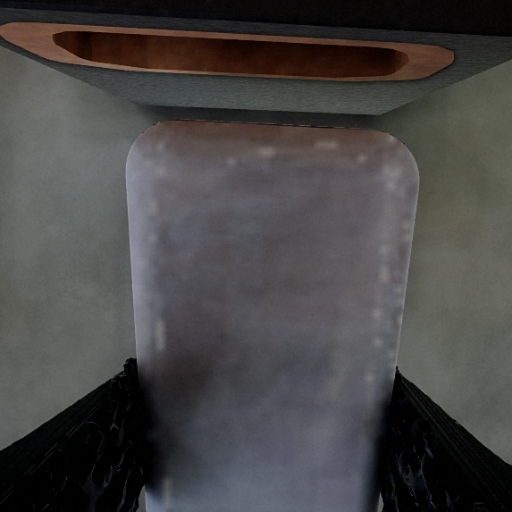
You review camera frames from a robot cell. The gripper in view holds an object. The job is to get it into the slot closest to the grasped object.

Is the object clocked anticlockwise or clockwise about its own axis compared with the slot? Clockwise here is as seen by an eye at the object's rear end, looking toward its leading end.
anticlockwise

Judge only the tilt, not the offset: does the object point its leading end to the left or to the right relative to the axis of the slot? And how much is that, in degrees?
right, 1°

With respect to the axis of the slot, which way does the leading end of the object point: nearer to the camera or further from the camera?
nearer

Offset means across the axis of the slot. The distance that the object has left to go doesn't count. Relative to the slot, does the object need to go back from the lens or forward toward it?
Forward toward the lens, 4 mm.

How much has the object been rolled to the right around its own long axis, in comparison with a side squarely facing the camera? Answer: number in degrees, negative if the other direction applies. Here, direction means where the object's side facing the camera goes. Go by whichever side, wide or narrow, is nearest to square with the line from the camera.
-1
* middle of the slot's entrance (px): (238, 59)
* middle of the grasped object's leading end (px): (276, 123)
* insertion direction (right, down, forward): [0.03, -0.98, -0.21]
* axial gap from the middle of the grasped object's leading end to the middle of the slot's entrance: 9 mm
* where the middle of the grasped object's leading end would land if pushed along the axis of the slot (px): (278, 66)
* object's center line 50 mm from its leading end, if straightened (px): (270, 389)
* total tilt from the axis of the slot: 5°
